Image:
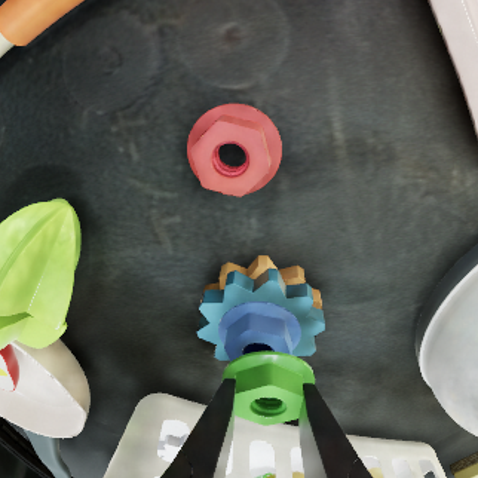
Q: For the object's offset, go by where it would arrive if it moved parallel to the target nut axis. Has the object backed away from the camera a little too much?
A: Yes

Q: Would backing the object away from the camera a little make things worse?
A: Yes

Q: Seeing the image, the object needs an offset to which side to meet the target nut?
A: The left

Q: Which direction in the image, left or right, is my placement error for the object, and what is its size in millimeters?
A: Right, 4.1 mm
